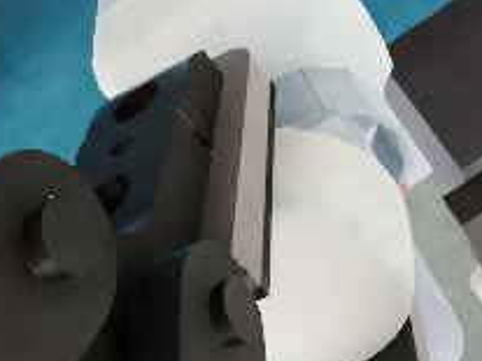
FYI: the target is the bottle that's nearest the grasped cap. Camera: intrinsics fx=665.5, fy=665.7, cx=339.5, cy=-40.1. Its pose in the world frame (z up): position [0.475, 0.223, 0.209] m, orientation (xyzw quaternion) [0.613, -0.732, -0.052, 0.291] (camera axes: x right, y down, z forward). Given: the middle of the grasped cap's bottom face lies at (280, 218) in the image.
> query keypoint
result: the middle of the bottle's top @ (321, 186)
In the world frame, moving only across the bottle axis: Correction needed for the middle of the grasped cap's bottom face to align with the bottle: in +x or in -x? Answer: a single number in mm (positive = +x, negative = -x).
-3
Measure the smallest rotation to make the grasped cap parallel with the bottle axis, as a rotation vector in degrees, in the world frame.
[18, -4, 0]
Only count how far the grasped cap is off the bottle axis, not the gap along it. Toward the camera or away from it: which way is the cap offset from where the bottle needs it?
Toward
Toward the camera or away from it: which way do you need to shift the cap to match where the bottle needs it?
Away
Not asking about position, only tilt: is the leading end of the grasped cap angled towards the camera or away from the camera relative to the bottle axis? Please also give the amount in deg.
Away, 7 deg
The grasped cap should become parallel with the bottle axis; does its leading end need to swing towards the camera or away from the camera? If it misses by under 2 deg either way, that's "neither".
Towards
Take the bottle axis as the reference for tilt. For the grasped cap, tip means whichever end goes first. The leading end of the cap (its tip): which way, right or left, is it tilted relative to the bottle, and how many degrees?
Right, 18°
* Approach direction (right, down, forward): [-0.36, -0.43, 0.83]
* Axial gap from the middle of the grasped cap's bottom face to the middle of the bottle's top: 6 mm
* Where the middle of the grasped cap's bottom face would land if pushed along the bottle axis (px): (269, 189)
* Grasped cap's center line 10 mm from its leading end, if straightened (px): (301, 273)
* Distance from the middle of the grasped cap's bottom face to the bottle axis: 9 mm
